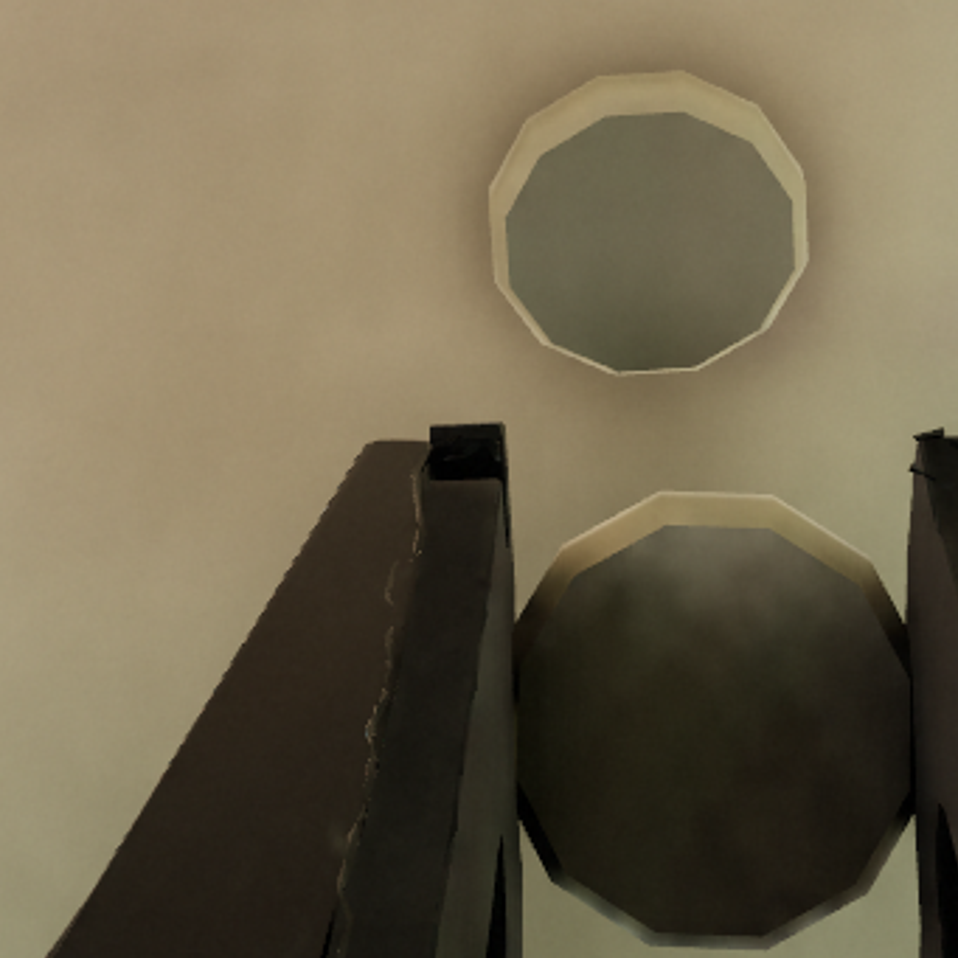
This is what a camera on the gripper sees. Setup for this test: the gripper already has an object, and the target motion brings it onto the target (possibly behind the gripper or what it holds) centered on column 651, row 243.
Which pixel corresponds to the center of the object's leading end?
(710,700)
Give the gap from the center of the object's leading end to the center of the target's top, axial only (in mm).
32.1
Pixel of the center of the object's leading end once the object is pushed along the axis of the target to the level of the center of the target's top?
(660,279)
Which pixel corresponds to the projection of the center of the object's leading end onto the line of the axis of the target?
(698,656)
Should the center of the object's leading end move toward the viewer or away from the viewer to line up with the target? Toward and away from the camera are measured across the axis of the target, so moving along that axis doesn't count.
toward
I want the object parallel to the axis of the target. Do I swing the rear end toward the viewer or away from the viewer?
away
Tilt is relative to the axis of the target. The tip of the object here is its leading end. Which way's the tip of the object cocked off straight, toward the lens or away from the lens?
Away
